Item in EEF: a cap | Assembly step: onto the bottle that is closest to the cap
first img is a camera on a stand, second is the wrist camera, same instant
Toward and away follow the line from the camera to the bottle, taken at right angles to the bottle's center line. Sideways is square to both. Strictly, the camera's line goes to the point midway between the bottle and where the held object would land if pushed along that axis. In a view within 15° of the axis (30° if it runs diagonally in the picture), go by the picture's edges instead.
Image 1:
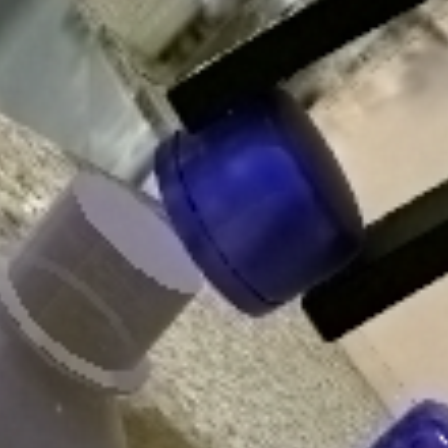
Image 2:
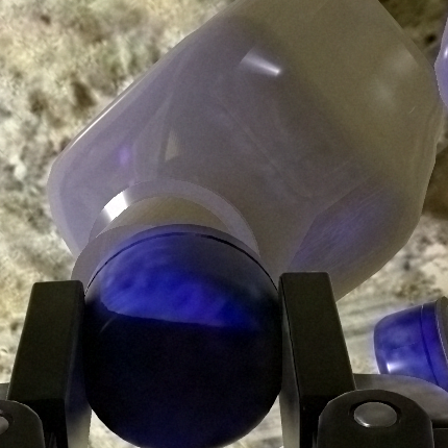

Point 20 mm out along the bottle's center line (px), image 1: (229, 130)
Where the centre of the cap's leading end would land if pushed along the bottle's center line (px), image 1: (180, 265)
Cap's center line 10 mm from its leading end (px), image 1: (269, 193)
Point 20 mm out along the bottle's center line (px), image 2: (106, 348)
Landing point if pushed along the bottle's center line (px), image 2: (193, 296)

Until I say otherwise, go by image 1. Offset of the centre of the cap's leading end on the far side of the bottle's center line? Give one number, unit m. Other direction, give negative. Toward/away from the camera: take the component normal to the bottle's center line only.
+0.0017

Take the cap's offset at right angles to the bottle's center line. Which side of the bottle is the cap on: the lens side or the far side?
the far side
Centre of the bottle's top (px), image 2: (143, 300)

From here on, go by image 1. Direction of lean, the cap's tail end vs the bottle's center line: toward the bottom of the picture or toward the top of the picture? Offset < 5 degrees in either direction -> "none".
Down

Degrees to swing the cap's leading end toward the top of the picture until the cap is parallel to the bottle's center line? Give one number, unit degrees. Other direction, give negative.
-14.3
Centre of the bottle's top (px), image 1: (139, 231)
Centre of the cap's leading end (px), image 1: (214, 227)

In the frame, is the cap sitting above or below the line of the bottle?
Below
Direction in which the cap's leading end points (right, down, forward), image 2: [0.09, -0.51, 0.86]
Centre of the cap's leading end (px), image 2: (181, 314)
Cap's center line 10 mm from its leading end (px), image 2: (180, 345)
